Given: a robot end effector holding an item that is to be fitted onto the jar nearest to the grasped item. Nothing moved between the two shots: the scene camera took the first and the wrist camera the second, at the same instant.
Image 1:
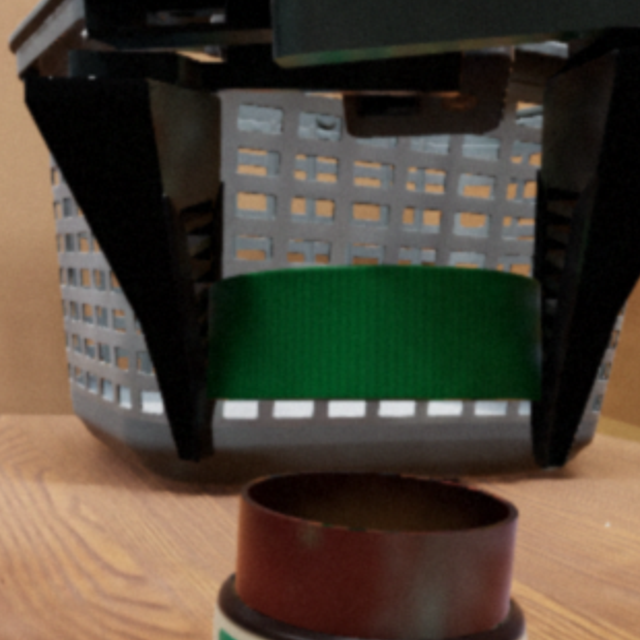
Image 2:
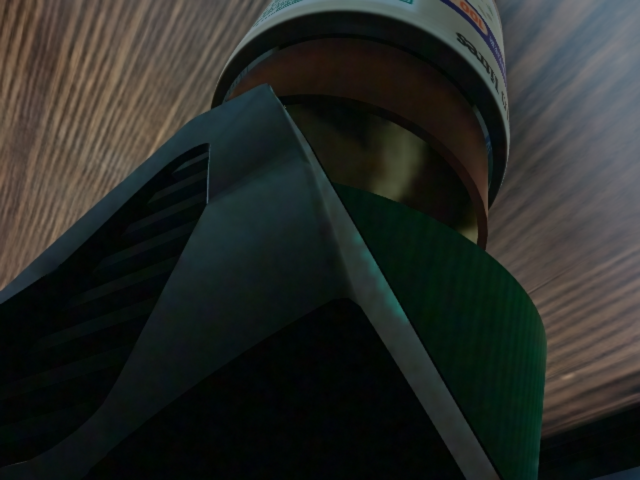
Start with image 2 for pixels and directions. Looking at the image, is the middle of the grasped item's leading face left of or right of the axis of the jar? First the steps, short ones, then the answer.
Leading end at (328, 323), jar at (329, 231)
Gap along the axis ≈ 21.3 mm
Pushed straight on, it lands at (351, 237)
Its miss has a component of 22.2 px right
Scale that way ≈ 5.15 px/mm
Offset = 22.2 / 5.15 = 4.3 mm
Answer: right

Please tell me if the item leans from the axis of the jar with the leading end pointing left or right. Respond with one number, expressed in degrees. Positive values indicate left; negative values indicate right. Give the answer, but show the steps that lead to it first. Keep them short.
Leading end at (328, 323)
10 mm back along its center line: (310, 377)
If it were straight, that would be at (315, 374)
The difference has a component of 3.6 px left
At about 6.43 px/mm, that's 3.6 / 6.43 = 0.6 mm
Its tail end leans asin(0.6 / 10) = 3° that way, so its leading end points right
Answer: -3

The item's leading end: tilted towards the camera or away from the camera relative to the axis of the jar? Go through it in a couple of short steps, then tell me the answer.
Leading end at (328, 323)
10 mm back along its center line: (310, 377)
If it were straight, that would be at (315, 374)
The difference has a component of 4.2 px away from the camera
At about 3.36 px/mm, that's 4.2 / 3.36 = 1.2 mm
Its tail end leans asin(1.2 / 10) = 7° that way, so its leading end points towards the camera
Answer: towards
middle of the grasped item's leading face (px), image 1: (371, 400)
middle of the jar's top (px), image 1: (377, 498)
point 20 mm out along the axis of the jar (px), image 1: (384, 405)
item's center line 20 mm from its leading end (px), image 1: (372, 302)
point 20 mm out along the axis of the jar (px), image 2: (305, 310)
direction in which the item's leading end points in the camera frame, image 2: [0.29, -0.75, 0.60]
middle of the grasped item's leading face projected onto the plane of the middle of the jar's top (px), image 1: (364, 500)
